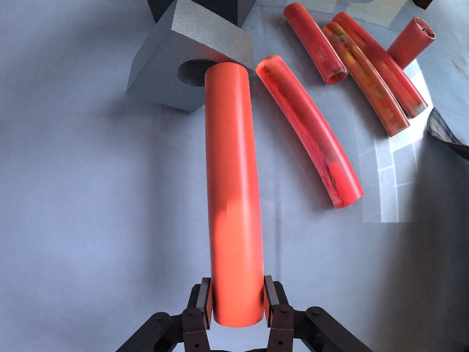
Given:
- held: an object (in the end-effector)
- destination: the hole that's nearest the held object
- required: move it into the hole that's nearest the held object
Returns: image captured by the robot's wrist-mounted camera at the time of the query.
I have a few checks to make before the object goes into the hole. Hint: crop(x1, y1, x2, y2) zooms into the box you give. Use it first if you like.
crop(130, 0, 350, 220)
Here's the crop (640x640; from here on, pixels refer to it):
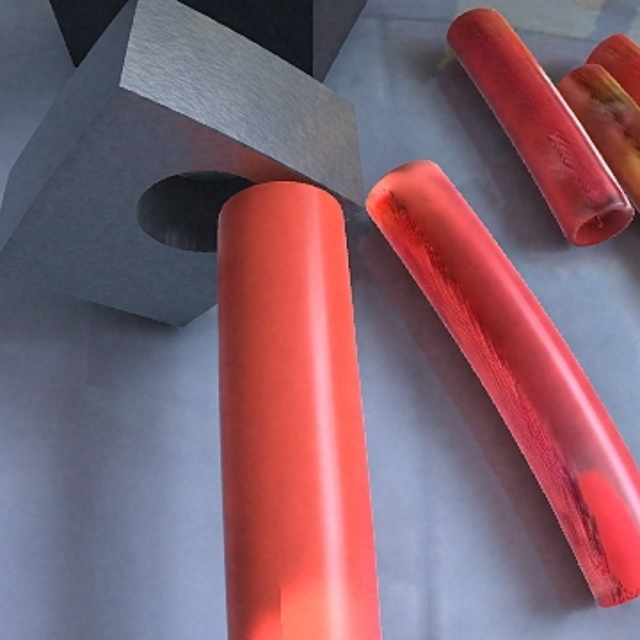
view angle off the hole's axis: 53°
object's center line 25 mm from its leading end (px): (283, 286)
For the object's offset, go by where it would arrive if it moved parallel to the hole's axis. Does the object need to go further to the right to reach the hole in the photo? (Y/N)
N
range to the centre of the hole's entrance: 20.9 cm
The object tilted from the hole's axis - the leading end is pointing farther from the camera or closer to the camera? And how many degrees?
0°
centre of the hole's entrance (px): (205, 214)
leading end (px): (280, 218)
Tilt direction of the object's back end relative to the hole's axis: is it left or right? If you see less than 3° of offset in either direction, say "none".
none
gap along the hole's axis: 3.0 mm
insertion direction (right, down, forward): [-0.03, -0.98, 0.19]
